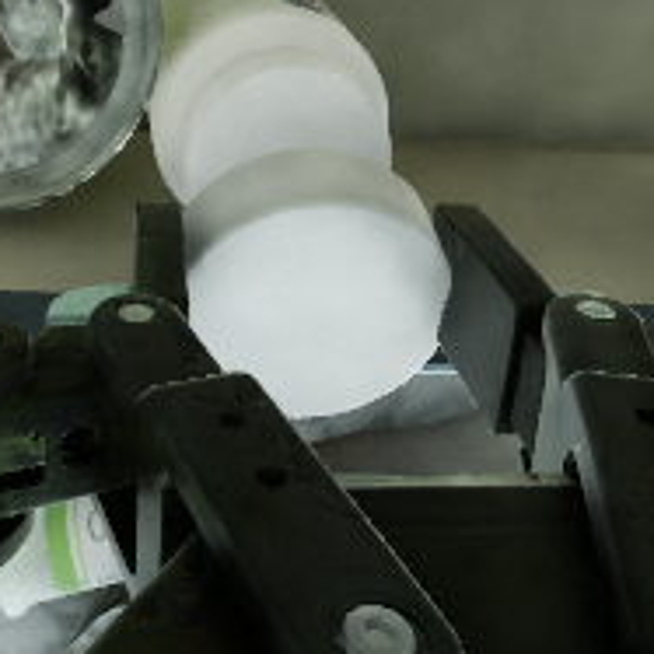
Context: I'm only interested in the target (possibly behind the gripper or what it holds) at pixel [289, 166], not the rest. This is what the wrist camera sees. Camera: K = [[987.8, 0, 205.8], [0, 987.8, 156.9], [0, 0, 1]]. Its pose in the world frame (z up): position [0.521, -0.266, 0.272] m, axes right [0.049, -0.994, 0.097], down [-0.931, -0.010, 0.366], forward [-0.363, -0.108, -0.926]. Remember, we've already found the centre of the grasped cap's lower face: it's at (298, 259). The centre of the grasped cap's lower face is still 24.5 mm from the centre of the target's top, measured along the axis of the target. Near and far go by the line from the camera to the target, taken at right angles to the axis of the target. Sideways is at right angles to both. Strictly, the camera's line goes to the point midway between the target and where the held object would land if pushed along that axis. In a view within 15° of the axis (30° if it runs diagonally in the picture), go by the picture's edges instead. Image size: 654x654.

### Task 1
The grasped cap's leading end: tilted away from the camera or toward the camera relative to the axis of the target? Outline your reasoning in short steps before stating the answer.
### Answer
Leading end at (298, 259)
10 mm back along its center line: (307, 297)
If it were straight, that would be at (309, 287)
The difference has a component of 8.6 px away from the camera
At about 5.19 px/mm, that's 8.6 / 5.19 = 1.7 mm
Its rear end leans asin(1.7 / 10) = 10° that way, so its leading end points toward the camera
=> Toward
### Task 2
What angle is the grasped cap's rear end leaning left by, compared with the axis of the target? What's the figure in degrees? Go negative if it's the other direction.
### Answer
6
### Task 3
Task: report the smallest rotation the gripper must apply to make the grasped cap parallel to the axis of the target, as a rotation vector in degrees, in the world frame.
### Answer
[1, 11, 0]
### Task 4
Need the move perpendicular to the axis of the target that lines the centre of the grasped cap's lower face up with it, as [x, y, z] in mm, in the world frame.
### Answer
[7.8, -2.0, 0.0]
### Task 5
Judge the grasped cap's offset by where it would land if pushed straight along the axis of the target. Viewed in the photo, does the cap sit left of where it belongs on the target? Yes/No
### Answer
Yes
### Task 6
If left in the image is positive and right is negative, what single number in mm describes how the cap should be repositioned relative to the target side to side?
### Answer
-5.2 mm
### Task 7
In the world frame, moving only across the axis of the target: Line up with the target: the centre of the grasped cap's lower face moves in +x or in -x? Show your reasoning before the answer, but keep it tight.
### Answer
Move right ≈ 5.2 mm, along [0.43, -0.90, 0.00]
Move away from the camera ≈ -6.1 mm, along [-0.90, -0.43, 0.00]
x: 5.2 × 0.43 + -6.1 × -0.9 = 7.7 mm
=> +x
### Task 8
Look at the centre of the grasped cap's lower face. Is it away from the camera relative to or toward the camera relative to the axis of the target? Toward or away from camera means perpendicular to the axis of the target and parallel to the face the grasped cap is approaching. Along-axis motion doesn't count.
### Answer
Away
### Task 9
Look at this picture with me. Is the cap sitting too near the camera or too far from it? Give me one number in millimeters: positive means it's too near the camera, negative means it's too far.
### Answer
-6.1 mm
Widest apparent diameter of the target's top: 210 px
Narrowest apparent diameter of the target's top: 188 px
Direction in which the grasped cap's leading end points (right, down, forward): [-0.06, -0.54, 0.84]
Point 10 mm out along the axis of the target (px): (298, 186)
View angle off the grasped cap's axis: 40°
